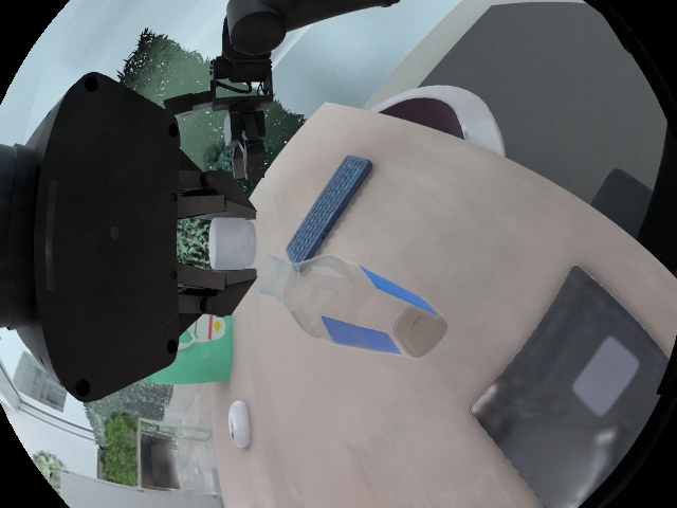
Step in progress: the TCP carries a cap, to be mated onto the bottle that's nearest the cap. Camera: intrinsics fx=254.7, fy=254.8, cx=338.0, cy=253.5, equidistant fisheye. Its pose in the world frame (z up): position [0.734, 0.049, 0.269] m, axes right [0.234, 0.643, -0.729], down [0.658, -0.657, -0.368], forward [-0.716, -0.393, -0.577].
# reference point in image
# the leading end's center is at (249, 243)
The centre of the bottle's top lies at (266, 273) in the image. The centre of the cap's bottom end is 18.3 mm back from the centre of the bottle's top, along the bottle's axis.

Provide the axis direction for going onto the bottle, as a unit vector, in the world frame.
[0.00, 0.00, -1.00]
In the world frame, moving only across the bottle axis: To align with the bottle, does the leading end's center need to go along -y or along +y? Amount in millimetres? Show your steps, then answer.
Move toward the bottom of the picture ≈ 13.9 mm, along [0.62, -0.78, 0.00]
Move to the far side ≈ -0.4 mm, along [-0.78, -0.62, 0.00]
y: 13.9 × -0.78 + -0.4 × -0.62 = -10.6 mm
So: 10.6 mm -y
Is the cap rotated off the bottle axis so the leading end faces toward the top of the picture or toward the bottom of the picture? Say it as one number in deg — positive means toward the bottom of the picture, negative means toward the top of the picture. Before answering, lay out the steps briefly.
Leading end at (249, 243)
20 mm back along its center line: (219, 243)
If it were straight, that would be at (221, 231)
The difference has a component of 12.5 px toward the bottom of the picture
At about 1.65 px/mm, that's 12.5 / 1.65 = 7.6 mm
Its back end leans asin(7.6 / 20) = 22° that way, so its leading end points toward the top of the picture
So: -22
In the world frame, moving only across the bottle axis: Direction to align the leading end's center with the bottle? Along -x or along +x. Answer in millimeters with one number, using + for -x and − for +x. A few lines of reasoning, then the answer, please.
Move toward the bottom of the picture ≈ 13.9 mm, along [0.62, -0.78, 0.00]
Move to the far side ≈ -0.4 mm, along [-0.78, -0.62, 0.00]
x: 13.9 × 0.62 + -0.4 × -0.78 = 8.9 mm
So: -8.9
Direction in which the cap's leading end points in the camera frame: [0.80, -0.01, 0.60]
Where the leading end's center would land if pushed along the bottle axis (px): (273, 254)
